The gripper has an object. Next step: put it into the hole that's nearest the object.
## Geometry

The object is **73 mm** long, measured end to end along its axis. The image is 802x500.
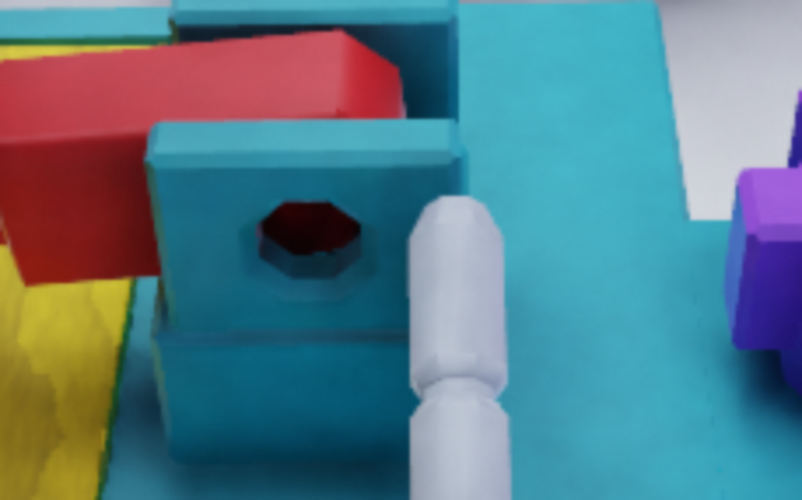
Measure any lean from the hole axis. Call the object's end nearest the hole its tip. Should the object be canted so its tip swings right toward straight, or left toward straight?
Right

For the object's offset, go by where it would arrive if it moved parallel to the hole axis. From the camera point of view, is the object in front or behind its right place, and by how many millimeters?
In front, 9.0 mm

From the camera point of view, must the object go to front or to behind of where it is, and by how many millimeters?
To behind, 9.0 mm

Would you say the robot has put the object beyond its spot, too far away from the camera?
No

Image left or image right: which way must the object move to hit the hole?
Image left

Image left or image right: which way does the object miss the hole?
Image right

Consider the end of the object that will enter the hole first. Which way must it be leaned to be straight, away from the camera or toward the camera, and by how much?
Away from the camera, 16°
